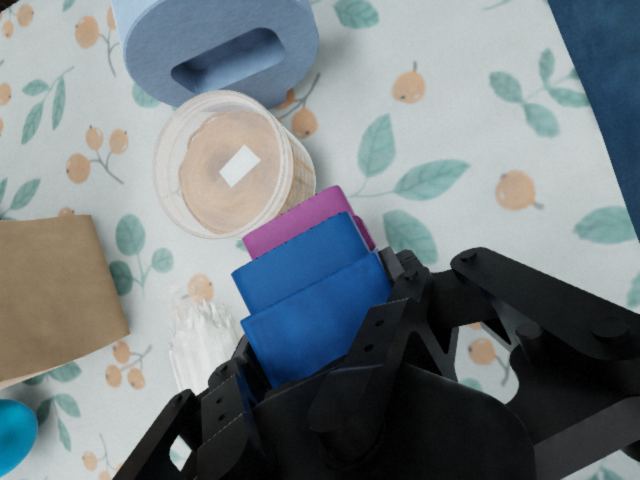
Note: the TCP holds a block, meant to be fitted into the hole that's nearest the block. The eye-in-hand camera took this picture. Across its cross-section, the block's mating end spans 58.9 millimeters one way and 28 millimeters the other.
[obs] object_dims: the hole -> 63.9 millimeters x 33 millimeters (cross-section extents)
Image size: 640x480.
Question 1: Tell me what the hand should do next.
Tilt the block's rear end 12.1 degrees to the left and 2.2 degrees further from the camera, pivoting on its leading end. Roll it 2.8 degrees anticlockwise, as seen from its rear end. Shift the block 12.6 mm to the left and 3.3 mm further from the camera. Then push it straight in.
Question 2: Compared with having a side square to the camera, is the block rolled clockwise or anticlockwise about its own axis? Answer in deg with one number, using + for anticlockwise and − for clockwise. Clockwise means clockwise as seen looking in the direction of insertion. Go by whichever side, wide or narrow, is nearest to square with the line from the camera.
12.3
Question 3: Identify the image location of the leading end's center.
[292, 213]
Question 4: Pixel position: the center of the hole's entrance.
[229, 64]
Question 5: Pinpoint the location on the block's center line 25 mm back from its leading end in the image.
[313, 254]
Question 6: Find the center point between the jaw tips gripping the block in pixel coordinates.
[329, 299]
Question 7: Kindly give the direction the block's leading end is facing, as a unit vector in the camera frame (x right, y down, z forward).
[-0.46, -0.89, 0.09]
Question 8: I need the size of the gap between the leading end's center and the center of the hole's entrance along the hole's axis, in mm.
91.8
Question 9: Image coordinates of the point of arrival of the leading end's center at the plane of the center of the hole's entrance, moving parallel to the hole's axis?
[250, 56]
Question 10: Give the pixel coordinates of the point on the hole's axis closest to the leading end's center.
[269, 220]
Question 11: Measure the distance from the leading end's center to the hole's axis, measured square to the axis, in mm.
13.1
